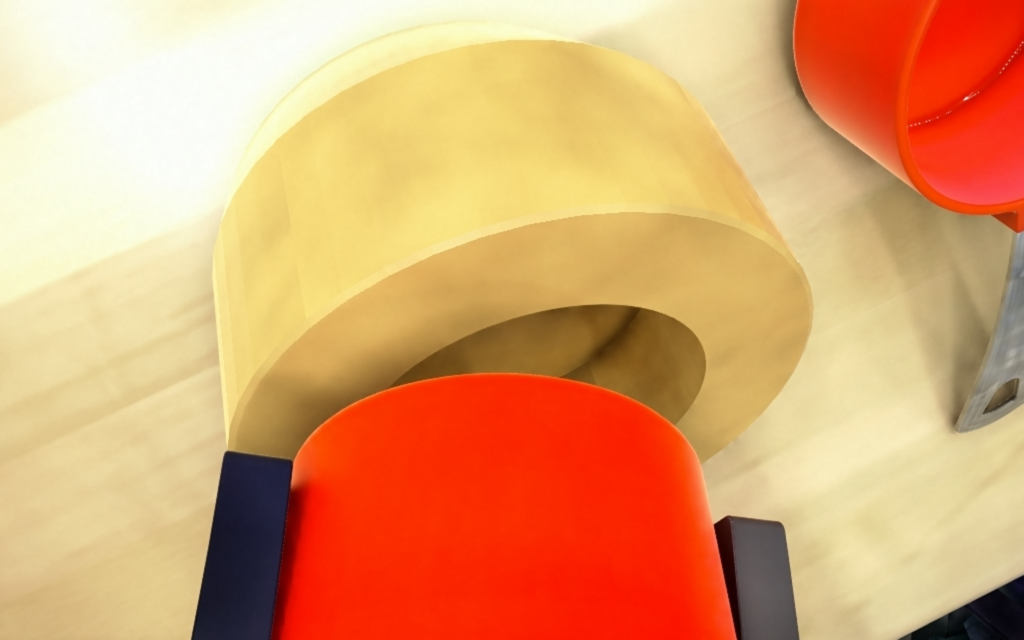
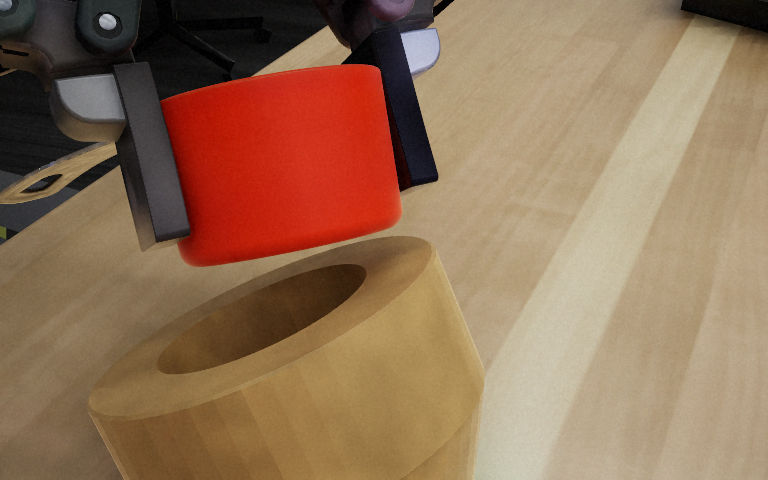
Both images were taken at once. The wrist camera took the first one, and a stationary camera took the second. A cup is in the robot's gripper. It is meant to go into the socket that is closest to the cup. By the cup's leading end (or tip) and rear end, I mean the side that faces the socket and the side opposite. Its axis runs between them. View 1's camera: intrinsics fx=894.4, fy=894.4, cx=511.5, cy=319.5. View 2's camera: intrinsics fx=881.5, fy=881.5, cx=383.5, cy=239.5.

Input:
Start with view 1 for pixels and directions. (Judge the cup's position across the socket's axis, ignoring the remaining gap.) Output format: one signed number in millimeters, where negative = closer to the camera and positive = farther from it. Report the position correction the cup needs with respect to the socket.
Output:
12.2
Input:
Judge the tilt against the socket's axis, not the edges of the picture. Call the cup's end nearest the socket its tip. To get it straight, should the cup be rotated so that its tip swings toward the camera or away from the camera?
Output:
Toward the camera
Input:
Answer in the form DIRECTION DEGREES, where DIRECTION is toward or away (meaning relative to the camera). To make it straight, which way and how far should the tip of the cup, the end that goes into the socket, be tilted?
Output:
toward 3
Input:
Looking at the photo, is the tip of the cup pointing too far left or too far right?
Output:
It's pointing too far right.
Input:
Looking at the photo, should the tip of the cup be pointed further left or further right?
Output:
It should be pointed further left.
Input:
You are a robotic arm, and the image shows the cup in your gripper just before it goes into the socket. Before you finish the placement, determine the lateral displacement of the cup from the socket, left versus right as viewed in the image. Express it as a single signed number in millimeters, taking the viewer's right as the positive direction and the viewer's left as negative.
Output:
-7.2 mm
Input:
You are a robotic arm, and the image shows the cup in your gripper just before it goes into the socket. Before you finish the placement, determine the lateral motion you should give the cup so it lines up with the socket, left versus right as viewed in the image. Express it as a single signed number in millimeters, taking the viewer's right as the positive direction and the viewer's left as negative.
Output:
+7.2 mm
